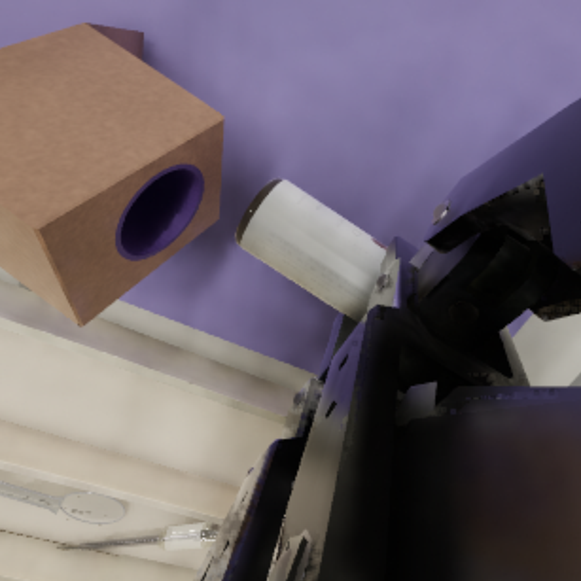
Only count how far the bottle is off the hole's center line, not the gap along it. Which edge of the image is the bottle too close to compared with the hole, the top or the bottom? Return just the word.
top
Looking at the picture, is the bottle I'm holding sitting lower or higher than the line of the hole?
higher
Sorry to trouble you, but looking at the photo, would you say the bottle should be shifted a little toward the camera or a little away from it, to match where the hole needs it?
toward
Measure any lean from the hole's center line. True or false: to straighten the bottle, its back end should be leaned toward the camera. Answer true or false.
true
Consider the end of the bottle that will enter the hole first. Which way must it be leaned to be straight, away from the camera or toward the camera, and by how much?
Away from the camera, 8°
